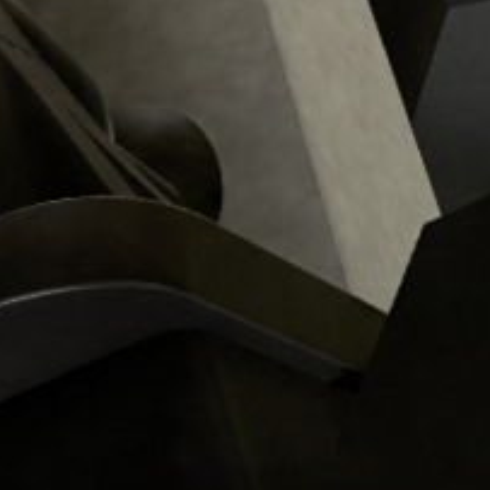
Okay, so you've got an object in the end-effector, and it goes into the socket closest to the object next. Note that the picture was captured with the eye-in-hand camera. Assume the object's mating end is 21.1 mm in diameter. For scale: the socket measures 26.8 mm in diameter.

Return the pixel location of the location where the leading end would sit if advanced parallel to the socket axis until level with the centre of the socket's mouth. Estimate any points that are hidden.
[222, 250]

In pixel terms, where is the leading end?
[155, 211]

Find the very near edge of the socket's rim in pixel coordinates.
[209, 244]

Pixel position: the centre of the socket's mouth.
[131, 199]

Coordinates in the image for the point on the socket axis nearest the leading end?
[62, 159]

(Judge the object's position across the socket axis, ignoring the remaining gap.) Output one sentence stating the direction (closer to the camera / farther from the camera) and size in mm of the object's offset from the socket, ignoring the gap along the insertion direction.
The object is 15.5 mm closer to the camera.

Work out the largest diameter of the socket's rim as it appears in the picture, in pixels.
201

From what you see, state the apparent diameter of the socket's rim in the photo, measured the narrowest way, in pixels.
170

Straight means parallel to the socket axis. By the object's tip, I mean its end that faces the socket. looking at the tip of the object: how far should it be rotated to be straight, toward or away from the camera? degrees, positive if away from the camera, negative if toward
+4°

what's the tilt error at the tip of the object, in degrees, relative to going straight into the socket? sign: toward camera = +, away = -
+4°

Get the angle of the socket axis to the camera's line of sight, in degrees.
33

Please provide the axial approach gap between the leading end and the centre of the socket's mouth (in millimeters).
17.8
